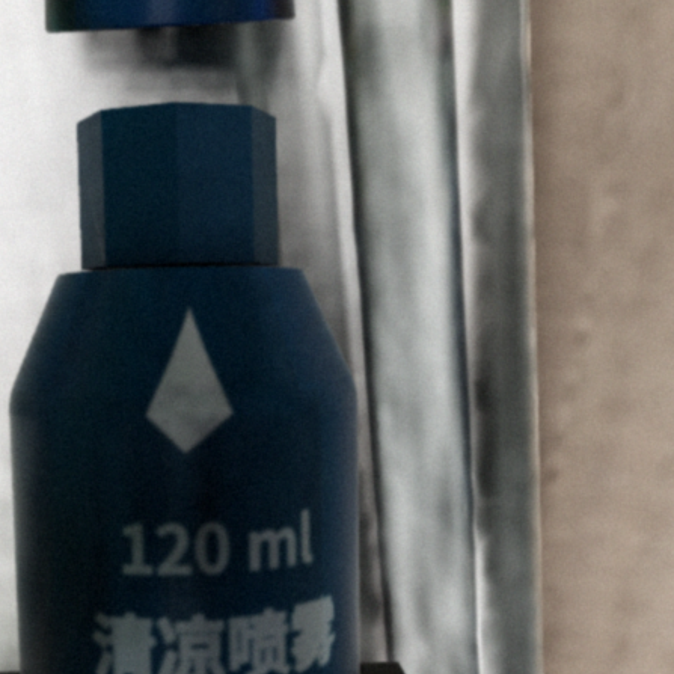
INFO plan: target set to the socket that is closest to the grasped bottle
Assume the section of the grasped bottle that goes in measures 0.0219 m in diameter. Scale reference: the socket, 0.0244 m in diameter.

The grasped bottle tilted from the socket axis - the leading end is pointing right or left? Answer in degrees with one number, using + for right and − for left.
1
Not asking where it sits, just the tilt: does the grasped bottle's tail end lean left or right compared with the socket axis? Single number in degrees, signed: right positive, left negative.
-1
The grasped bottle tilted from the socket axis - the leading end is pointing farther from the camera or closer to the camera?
Farther
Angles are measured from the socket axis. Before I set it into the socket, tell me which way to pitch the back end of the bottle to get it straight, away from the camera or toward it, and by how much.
Away from the camera by 14°
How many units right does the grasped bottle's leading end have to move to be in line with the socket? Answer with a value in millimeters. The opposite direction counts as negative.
0
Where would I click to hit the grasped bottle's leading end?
[176, 120]
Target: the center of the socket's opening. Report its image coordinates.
[170, 26]
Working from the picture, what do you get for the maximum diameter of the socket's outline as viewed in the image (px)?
210
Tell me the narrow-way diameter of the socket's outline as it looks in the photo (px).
1
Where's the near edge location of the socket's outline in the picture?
[170, 26]
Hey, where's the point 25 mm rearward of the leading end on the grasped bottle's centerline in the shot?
[181, 332]
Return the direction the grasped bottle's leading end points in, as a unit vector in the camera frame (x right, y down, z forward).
[-0.02, -0.99, -0.11]
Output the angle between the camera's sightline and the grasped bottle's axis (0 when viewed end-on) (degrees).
81
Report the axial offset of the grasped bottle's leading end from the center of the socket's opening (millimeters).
10
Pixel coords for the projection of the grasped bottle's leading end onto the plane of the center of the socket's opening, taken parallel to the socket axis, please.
[171, 26]
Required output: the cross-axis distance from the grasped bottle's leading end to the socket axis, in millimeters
2
